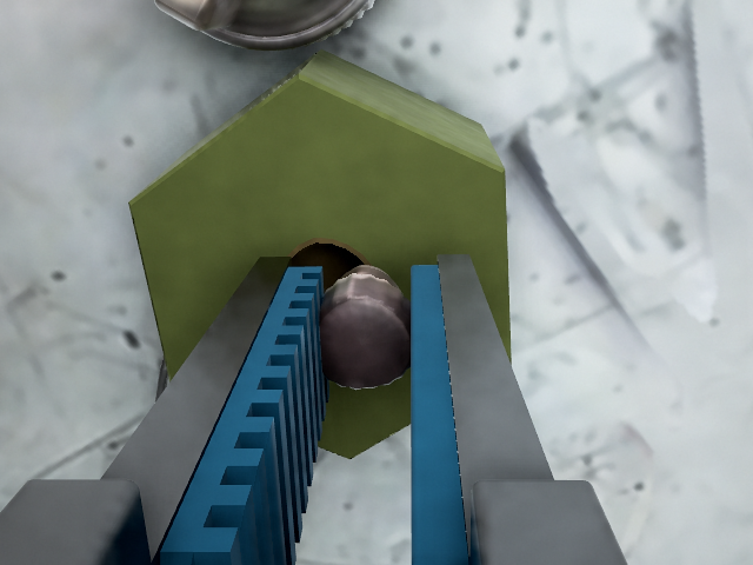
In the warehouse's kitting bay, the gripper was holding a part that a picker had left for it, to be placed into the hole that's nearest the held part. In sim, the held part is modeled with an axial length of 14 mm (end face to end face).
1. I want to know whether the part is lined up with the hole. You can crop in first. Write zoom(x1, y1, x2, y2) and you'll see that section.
zoom(220, 90, 550, 420)
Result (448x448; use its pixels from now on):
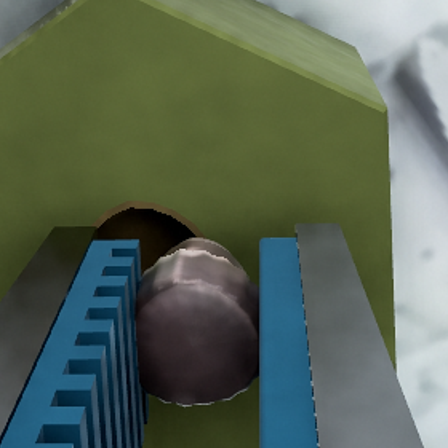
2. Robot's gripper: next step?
Move the part 0.5 cm left and 0.4 cm away from the camera. Then push it straight in.
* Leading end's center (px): (200,274)
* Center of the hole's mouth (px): (145,269)
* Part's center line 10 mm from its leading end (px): (195,322)
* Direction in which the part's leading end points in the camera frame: [0.03, -0.39, 0.92]
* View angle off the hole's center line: 24°
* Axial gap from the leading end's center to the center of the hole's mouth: 0.7 cm
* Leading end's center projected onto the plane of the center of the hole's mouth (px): (203,245)
